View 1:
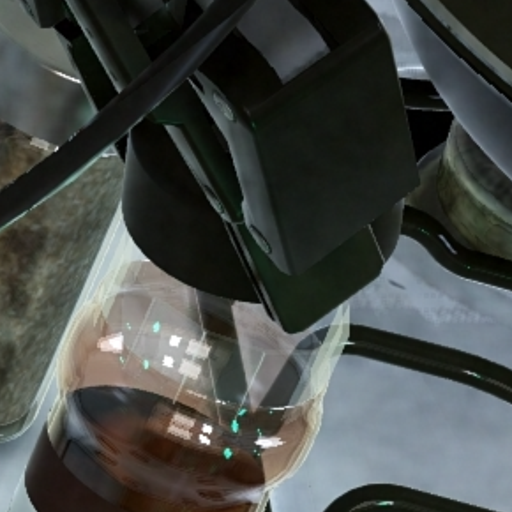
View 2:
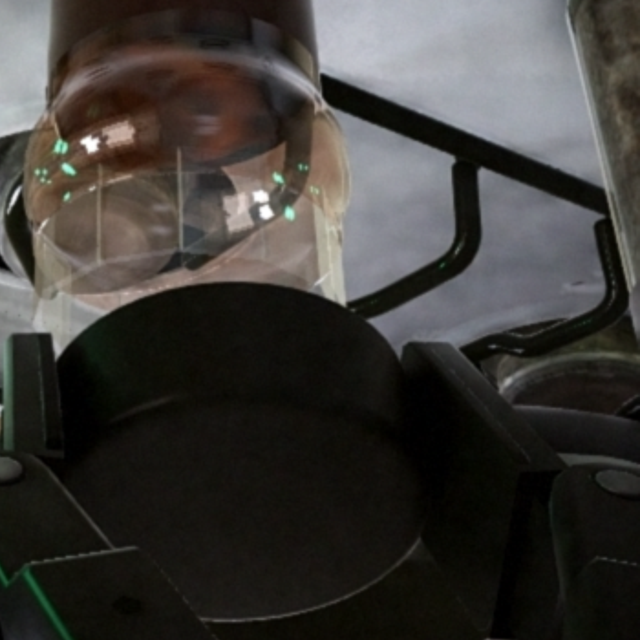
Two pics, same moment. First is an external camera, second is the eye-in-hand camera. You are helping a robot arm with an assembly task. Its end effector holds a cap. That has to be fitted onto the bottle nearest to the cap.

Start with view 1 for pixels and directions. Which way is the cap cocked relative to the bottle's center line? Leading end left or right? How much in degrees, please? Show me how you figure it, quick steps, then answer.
Leading end at (261,212)
10 mm back along its center line: (266,169)
If it were straight, that would be at (281,167)
The difference has a component of 12.9 px left
At about 5.67 px/mm, that's 12.9 / 5.67 = 2.3 mm
Its tail end leans asin(2.3 / 10) = 13° that way, so its leading end points right
So: Right, 13°

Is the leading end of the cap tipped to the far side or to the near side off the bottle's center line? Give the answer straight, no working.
Far side

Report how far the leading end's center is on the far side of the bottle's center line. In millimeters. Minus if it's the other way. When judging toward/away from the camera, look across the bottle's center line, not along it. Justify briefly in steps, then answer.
View 1: leading end at (261,212), bottle at (237,281)
View 2: leading end at (219,409), bottle at (185,323)
Let g be the gap along the axis, d the offset away from view 1's camera, and s the offset to the right in view 1
s ≈ -1.1 mm
In view 1 it looks 12.9 mm out along the axis: 0.88 g + 0.48 d = 12.9
In view 2 it looks 4.4 mm across the axis (right is positive): 0.58 d - 0.82 s = 4.4
Solving: g = 11.4 mm, d = 6.0 mm
So: 6.0

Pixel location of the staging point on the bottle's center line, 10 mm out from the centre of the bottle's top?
(257,236)

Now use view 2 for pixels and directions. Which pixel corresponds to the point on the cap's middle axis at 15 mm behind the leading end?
(230,496)

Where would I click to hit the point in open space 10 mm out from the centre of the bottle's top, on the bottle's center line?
(187,388)

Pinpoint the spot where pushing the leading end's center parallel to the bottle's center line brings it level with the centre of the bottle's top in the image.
(217,336)

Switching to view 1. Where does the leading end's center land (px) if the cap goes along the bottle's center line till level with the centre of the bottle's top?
(238,263)

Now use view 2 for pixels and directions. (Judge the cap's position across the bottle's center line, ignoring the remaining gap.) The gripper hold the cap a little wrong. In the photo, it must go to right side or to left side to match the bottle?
Left side

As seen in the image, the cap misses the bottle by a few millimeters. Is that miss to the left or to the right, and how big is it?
To the right, 4.4 mm
